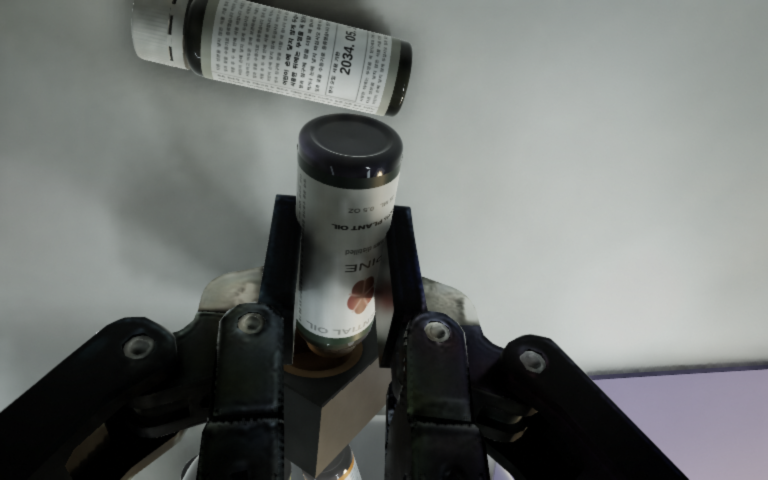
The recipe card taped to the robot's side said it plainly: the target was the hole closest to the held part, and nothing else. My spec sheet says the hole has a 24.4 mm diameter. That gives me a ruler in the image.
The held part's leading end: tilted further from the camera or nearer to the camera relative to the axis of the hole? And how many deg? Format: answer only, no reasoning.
further, 14°
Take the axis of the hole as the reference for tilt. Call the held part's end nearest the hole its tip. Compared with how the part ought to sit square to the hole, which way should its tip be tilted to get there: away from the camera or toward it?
Toward it
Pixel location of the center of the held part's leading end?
(331, 336)
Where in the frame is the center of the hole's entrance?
(314, 344)
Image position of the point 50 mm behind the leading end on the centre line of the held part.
(344, 207)
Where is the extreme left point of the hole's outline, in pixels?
(275, 342)
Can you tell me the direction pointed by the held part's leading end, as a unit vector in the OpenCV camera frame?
[-0.13, 0.76, 0.63]
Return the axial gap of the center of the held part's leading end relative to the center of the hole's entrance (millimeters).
3.5 mm
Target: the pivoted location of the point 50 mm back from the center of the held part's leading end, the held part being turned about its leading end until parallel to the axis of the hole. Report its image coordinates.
(346, 184)
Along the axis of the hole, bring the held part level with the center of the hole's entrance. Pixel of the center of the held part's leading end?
(330, 345)
